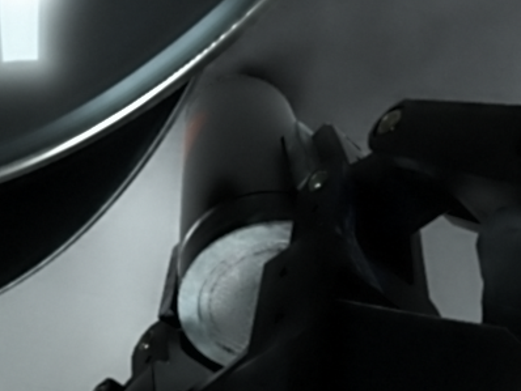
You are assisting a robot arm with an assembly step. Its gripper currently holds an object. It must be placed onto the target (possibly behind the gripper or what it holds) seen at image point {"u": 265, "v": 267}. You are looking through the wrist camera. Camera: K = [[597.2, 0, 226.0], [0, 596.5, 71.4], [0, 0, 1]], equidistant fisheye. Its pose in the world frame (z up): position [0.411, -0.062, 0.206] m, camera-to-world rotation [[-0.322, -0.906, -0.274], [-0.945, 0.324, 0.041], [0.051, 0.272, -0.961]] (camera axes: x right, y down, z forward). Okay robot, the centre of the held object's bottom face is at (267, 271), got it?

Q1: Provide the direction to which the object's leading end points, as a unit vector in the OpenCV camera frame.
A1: [-0.05, -0.27, 0.96]

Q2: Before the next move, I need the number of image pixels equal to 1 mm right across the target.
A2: 4.3

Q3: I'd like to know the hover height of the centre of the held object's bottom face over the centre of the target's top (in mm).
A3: 2

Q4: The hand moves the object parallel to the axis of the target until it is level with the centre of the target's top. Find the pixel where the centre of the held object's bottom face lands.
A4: (266, 266)

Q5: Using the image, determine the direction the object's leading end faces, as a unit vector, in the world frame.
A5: [0.00, 0.00, -1.00]

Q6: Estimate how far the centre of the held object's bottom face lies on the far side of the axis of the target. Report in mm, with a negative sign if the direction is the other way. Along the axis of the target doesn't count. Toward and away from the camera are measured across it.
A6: 0

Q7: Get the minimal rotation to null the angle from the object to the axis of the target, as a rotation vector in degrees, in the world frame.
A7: [0, 0, 0]

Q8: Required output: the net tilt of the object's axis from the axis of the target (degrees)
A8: 0.0
